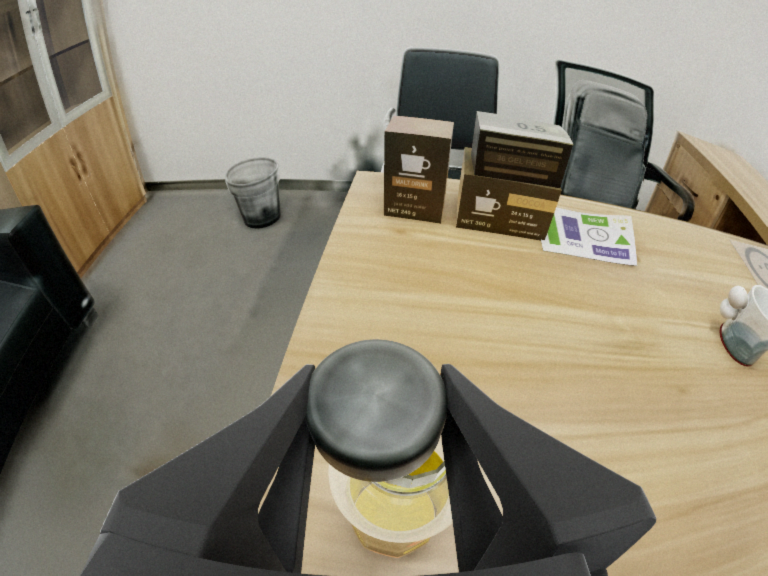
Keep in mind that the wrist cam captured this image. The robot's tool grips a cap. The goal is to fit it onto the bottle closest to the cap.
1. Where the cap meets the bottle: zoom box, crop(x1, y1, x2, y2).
crop(230, 250, 510, 530)
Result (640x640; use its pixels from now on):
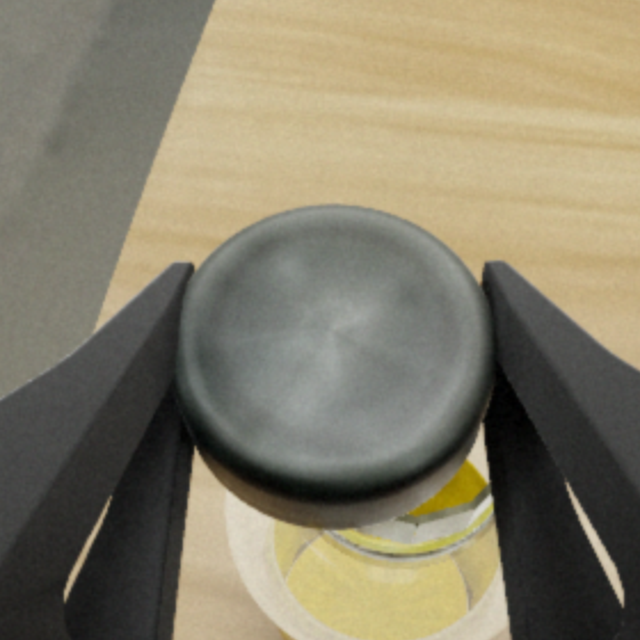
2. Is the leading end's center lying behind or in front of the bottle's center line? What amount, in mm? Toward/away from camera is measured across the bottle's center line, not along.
In front, 3.8 mm
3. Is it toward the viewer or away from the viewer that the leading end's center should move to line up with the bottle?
Away
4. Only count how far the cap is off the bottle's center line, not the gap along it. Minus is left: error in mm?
-12.3 mm
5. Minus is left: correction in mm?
12.3 mm
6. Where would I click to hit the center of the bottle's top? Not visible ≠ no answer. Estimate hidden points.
[414, 417]
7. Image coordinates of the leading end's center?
[334, 386]
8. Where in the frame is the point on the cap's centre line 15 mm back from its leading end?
[332, 340]
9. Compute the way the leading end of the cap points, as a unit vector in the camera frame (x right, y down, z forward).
[0.00, 0.68, 0.73]
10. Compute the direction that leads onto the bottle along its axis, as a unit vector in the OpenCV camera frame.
[-0.01, 0.69, 0.73]
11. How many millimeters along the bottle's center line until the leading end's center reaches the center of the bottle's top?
19.1 mm
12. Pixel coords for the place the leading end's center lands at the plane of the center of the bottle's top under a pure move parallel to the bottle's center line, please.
[335, 433]
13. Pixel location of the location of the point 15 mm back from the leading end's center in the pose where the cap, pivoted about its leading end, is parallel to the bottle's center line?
[333, 339]
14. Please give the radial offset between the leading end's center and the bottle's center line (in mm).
12.9 mm
